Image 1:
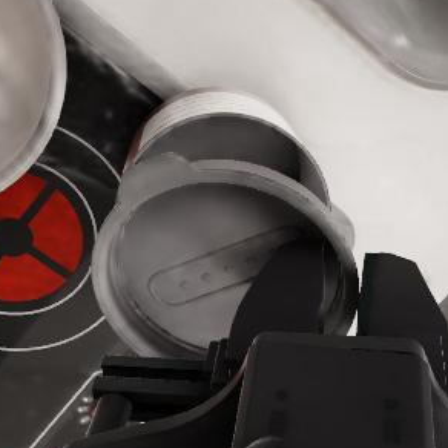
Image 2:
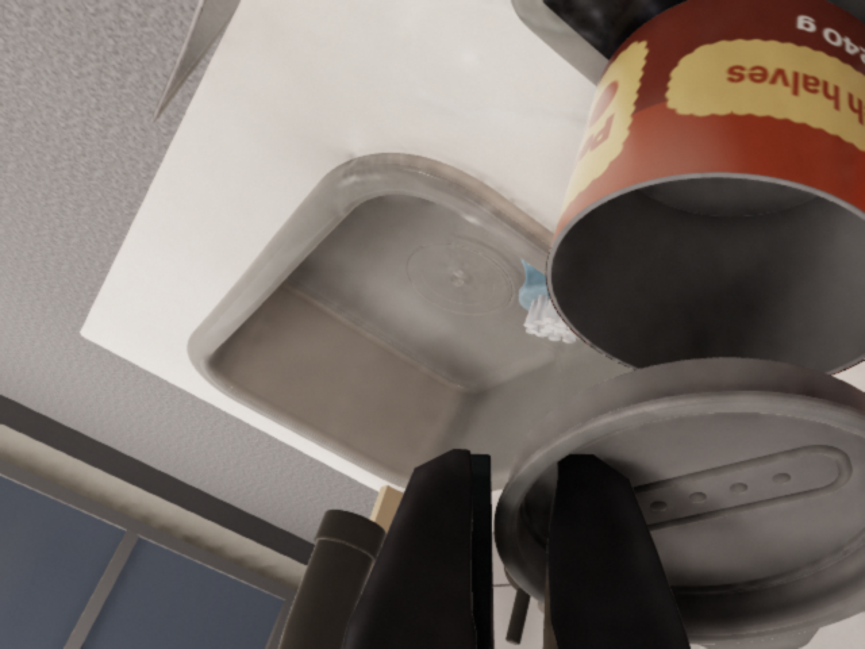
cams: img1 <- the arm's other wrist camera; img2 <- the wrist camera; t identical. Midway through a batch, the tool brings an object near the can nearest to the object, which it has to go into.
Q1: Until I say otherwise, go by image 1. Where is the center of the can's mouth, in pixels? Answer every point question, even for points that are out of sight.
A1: (224, 219)
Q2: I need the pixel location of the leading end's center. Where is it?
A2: (229, 265)
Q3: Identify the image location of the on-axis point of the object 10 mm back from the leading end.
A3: (224, 289)
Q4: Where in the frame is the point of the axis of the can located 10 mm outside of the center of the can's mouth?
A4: (226, 230)
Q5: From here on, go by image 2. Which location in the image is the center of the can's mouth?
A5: (712, 299)
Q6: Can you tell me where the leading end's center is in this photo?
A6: (696, 489)
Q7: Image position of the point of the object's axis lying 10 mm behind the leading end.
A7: (706, 542)
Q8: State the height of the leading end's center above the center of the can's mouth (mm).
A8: 40 mm
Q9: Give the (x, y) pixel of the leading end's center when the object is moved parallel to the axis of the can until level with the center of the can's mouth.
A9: (716, 301)
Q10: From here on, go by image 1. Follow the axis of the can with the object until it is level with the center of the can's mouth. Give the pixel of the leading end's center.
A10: (221, 218)
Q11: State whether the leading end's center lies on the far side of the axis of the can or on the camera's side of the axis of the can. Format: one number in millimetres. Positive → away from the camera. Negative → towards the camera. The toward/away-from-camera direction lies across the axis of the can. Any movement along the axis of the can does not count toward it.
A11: -1
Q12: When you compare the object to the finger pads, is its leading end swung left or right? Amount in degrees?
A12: 0 degrees
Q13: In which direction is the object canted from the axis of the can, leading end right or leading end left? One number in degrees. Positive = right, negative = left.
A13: +14
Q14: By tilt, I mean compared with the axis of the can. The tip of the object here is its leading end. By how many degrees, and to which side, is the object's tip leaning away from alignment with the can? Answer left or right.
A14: 14 degrees, right
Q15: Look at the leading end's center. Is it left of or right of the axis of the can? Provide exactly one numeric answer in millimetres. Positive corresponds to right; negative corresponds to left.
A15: -1
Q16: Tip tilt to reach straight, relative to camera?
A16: 12° away from the camera.
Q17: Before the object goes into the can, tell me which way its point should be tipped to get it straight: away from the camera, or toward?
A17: Away
